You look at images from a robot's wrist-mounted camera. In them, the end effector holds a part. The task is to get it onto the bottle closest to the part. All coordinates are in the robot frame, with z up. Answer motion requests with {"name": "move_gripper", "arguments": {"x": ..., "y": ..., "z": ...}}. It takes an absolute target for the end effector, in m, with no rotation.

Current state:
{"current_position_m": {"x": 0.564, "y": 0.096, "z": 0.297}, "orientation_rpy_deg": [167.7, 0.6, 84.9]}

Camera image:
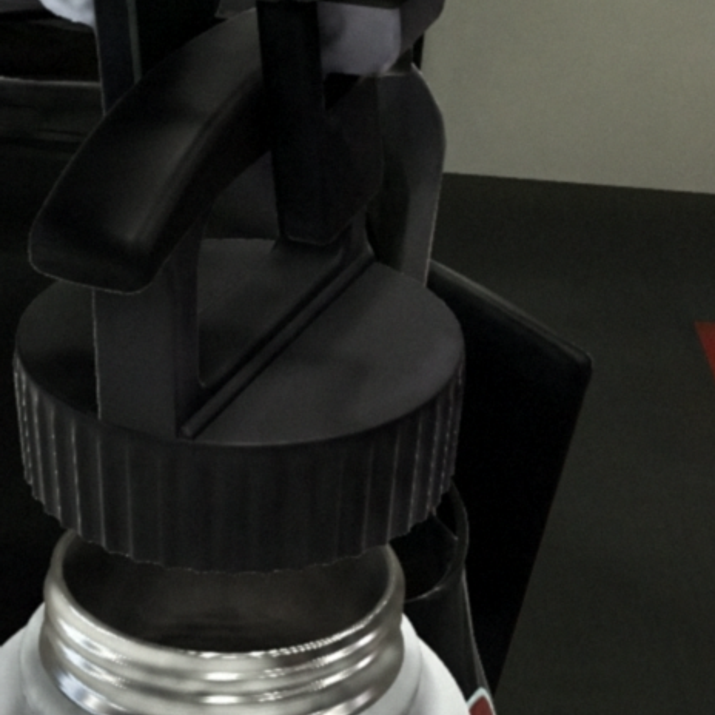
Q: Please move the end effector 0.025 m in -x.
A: {"name": "move_gripper", "arguments": {"x": 0.539, "y": 0.096, "z": 0.297}}
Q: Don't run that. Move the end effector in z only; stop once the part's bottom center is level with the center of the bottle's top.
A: {"name": "move_gripper", "arguments": {"x": 0.564, "y": 0.096, "z": 0.276}}
